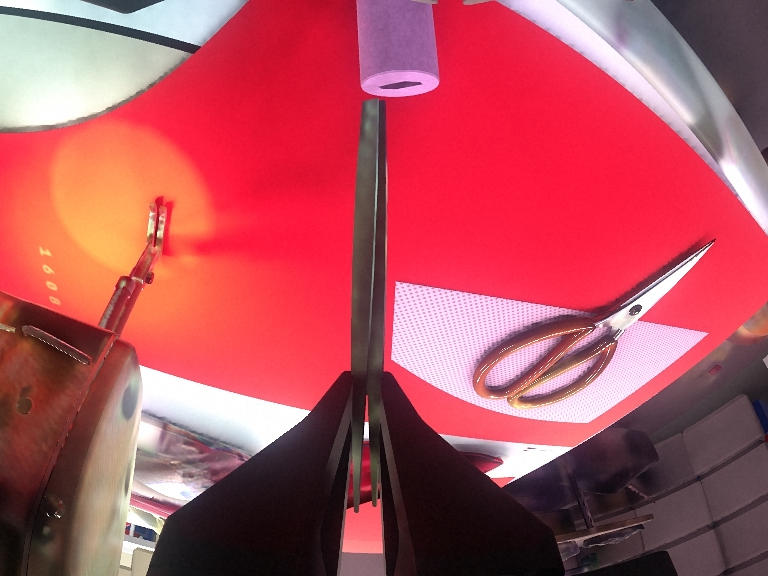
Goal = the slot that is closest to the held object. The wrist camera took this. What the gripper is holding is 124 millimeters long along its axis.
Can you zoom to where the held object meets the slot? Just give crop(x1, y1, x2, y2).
crop(270, 50, 460, 240)
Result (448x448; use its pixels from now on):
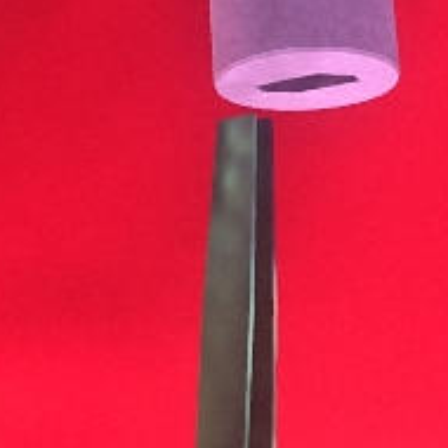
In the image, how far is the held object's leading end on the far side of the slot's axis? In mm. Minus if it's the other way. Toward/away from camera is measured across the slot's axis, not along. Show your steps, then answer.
Leading end at [245, 118], slot at [307, 83]
Gap along the axis ≈ 4.4 mm
Pushed straight in, it lands at [243, 85]
Its miss has a component of 1.6 px to the near side
Scale that way ≈ 2.55 px/mm
Offset = 1.6 / 2.55 = 0.6 mm
=> -0.6
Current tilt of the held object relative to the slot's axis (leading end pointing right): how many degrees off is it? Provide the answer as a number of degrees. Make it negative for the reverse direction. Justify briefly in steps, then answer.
Leading end at [245, 118]
30 mm back along its center line: [237, 350]
If it were straight, that would be at [259, 355]
The difference has a component of 19.3 px left
At about 8.43 px/mm, that's 19.3 / 8.43 = 2.3 mm
Its tail end leans asin(2.3 / 30) = 4° that way, so its leading end points right
=> 4
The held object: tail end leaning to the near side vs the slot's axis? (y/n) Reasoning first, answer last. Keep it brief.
If it were straight, the held object would be seen about 73° from end-on
It's seen about 64° from end-on
Its tail end leans 73 - 64 = 9° to the near side, so its leading end points to the far side
=> yes
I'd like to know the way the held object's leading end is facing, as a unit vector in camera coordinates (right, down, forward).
[0.02, -1.00, -0.02]
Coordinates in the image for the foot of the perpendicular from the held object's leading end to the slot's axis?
[309, 115]
